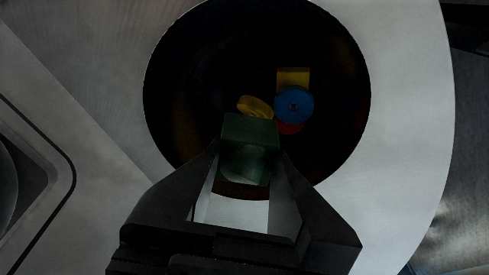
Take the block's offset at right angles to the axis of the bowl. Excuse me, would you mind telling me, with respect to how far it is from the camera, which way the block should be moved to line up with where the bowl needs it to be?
Nearer the camera
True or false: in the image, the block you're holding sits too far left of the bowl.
True
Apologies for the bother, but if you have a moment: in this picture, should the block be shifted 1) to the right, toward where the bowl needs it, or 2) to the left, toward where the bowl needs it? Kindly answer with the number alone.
1
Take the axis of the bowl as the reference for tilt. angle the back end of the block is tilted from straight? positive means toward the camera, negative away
-8°
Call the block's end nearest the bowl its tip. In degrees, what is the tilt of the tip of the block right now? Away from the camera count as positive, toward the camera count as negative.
-8°
